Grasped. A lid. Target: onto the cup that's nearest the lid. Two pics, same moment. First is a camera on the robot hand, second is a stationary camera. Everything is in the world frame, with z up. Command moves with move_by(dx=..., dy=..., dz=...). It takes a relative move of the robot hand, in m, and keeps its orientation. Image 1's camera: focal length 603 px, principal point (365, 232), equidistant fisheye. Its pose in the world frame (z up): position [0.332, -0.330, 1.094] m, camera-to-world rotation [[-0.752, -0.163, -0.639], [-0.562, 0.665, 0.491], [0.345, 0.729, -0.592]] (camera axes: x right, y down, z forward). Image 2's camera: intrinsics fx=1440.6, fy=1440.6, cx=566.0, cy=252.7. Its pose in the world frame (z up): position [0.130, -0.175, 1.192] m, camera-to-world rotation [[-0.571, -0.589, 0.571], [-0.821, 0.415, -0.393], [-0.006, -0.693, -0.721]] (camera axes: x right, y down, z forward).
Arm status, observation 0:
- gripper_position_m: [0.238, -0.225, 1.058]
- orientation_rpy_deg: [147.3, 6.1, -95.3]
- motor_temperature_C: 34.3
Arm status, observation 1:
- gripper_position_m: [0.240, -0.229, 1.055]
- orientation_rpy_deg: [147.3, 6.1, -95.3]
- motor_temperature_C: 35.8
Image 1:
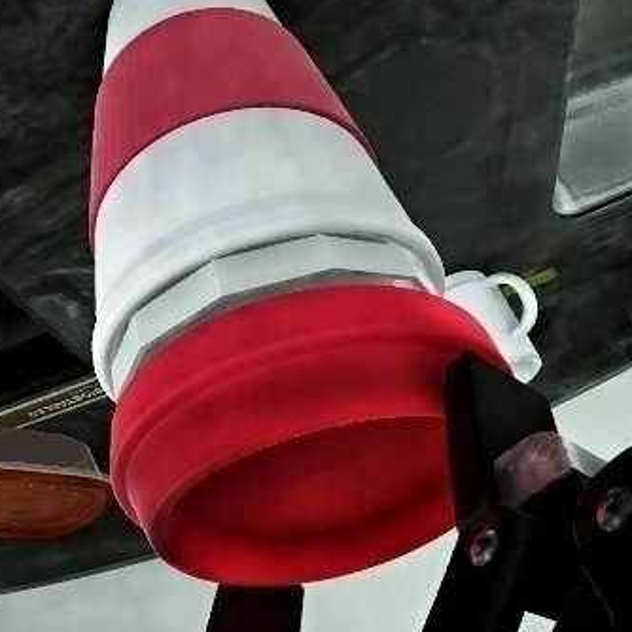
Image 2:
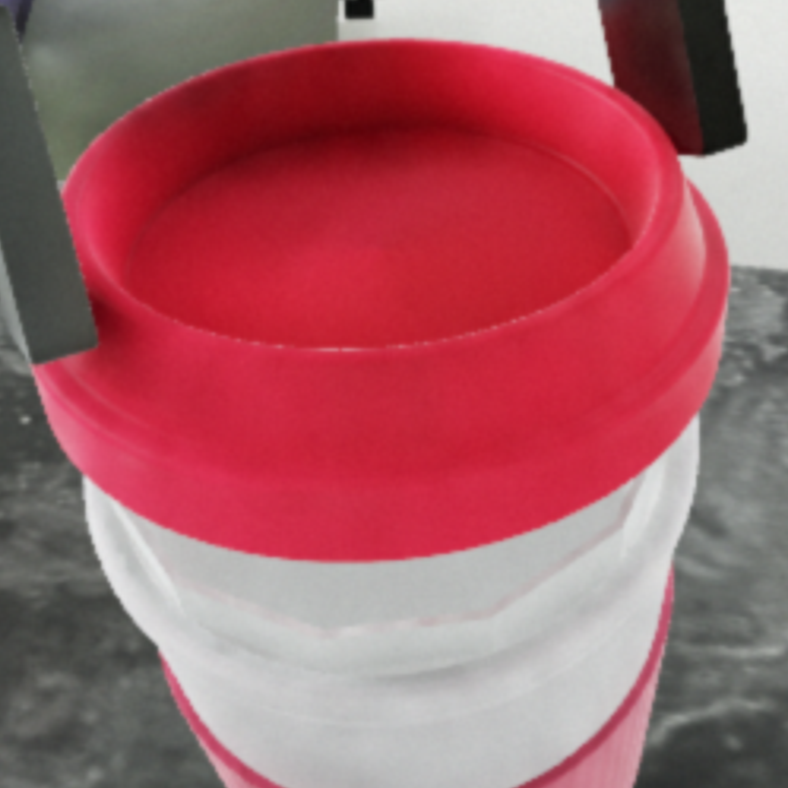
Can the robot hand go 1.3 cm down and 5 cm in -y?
move_by(dx=0.000, dy=-0.050, dz=-0.013)
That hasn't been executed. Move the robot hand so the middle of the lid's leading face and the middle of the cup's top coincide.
move_by(dx=0.001, dy=0.001, dz=-0.015)
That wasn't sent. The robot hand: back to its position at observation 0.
move_by(dx=-0.002, dy=0.004, dz=0.003)
